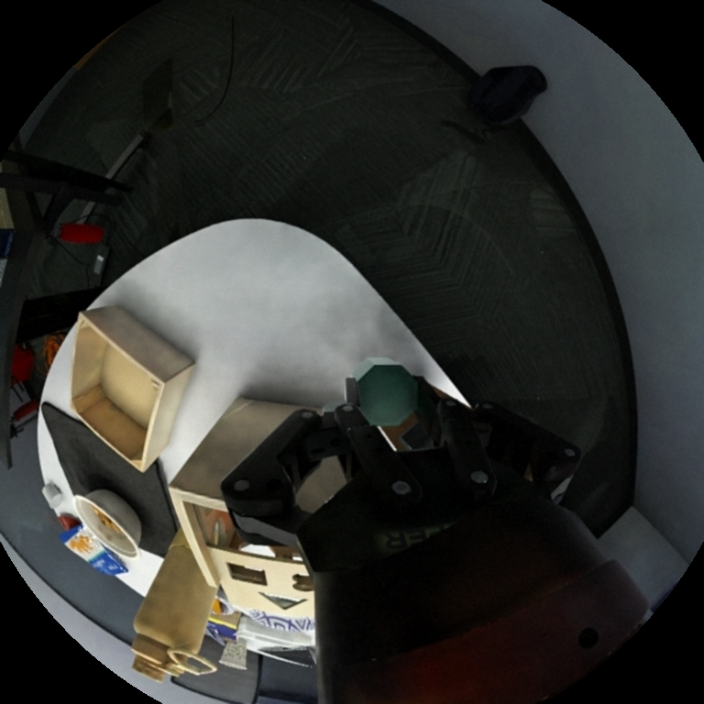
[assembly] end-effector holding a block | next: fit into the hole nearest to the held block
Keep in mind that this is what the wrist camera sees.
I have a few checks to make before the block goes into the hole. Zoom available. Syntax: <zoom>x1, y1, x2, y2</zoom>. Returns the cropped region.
<zoom>370, 320, 550, 500</zoom>
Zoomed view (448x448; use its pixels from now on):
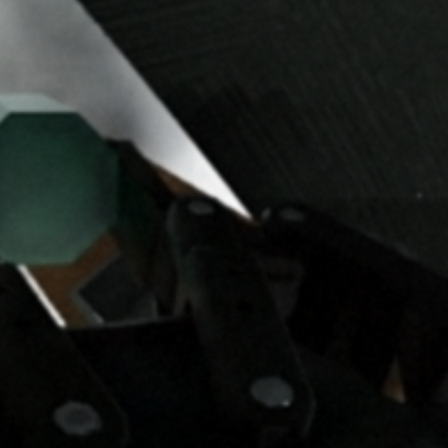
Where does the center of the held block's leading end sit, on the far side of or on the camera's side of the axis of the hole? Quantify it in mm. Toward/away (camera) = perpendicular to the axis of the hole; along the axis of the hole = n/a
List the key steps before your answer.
Leading end at [76, 218], hole at [156, 277]
Gap along the axis ≈ 25.0 mm
Pushed straight in, it lands at [124, 278]
Its miss has a component of 19.1 px away from the camera
Scale that way ≈ 2.05 px/mm
Offset = 19.1 / 2.05 = 9.3 mm
Answer: 9.3 mm to the far side
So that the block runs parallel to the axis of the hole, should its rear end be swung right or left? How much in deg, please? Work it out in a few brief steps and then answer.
Leading end at [76, 218]
20 mm back along its center line: [26, 168]
If it were straight, that would be at [34, 165]
The difference has a component of 7.7 px left
At about 3.87 px/mm, that's 7.7 / 3.87 = 2.0 mm
Its rear end leans asin(2.0 / 20) = 6° that way, so its leading end points right
Answer: 6 deg right
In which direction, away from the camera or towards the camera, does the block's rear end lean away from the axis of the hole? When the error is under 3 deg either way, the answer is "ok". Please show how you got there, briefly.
If it were straight, the block would be seen about 62° from end-on
It's seen about 68° from end-on
Its rear end leans 68 - 62 = 6° away from the camera, so its leading end points towards the camera
Answer: away
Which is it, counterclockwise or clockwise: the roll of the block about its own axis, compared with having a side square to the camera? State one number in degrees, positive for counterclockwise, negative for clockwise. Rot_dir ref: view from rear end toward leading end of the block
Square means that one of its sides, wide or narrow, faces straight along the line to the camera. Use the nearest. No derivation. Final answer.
-2
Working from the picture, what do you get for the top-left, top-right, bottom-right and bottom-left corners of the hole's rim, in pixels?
[76, 292], [174, 207], [248, 257], [132, 360]
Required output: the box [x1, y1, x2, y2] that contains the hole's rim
[76, 207, 248, 360]
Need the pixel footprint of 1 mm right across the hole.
3.7
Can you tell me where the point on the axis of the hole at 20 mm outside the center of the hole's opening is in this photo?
[119, 228]
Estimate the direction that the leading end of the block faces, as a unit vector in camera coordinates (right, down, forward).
[0.69, 0.71, 0.11]
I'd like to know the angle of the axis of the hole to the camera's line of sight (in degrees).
54
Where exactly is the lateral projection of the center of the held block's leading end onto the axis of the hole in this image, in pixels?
[109, 215]
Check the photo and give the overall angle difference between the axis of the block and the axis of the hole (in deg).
9
